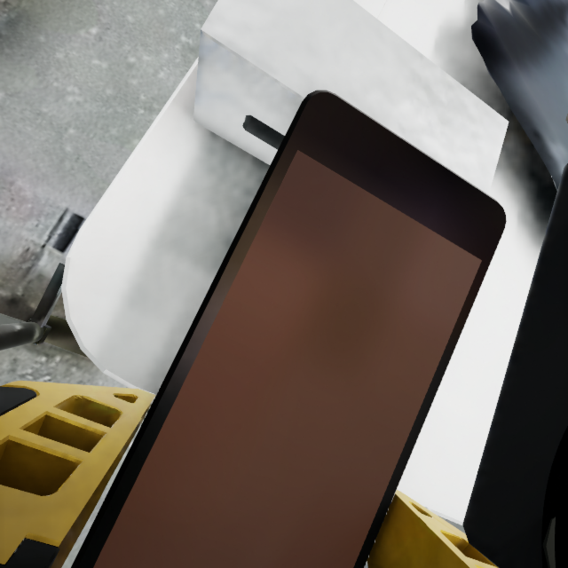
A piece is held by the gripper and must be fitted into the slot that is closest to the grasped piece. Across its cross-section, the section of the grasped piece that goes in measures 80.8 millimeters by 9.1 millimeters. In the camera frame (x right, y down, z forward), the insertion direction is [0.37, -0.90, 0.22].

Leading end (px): x=415, y=153
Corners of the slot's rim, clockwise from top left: x=246, y=112, x=414, y=215, x=399, y=222, x=241, y=128
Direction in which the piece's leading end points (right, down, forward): [0.43, -0.90, 0.09]
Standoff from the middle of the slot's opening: 1.4 mm
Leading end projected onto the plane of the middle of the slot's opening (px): x=416, y=150
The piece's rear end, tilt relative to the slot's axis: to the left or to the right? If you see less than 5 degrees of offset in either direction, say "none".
none
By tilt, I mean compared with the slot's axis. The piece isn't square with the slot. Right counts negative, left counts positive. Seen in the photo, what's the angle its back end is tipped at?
3.6°
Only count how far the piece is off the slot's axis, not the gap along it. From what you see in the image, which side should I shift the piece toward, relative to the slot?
The left
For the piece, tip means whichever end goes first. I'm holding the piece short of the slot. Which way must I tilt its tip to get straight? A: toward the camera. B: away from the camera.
B
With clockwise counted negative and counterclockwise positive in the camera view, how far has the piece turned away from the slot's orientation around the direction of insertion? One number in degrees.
+2.2°
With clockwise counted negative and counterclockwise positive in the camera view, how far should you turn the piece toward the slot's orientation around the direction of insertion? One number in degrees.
-2.2°
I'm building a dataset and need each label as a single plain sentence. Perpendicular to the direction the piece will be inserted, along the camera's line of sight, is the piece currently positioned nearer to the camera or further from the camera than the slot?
It is positioned nearer to the camera.
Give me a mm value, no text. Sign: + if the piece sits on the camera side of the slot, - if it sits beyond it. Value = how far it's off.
27.8
